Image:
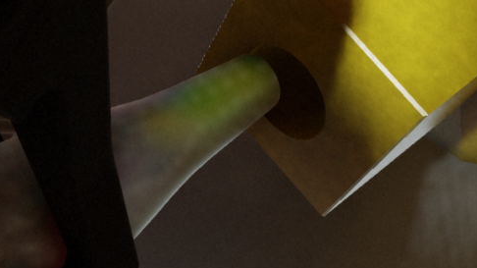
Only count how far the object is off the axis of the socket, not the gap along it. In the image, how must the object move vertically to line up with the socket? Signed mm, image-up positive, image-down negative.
-4.9 mm
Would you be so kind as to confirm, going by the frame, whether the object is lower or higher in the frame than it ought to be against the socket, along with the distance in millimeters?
Higher, 4.9 mm
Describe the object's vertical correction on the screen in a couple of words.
Move it down
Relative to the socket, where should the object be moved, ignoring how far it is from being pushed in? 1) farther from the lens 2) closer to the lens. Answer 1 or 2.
2
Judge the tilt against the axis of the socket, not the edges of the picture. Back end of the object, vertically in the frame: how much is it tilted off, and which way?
2°, up
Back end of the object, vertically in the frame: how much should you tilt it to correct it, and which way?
2°, down
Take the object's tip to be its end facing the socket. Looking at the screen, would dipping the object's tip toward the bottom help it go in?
No
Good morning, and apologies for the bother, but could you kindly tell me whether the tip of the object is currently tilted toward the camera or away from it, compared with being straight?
Away
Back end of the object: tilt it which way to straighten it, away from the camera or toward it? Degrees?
Away from the camera, 2°
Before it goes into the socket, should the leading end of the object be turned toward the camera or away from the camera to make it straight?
toward
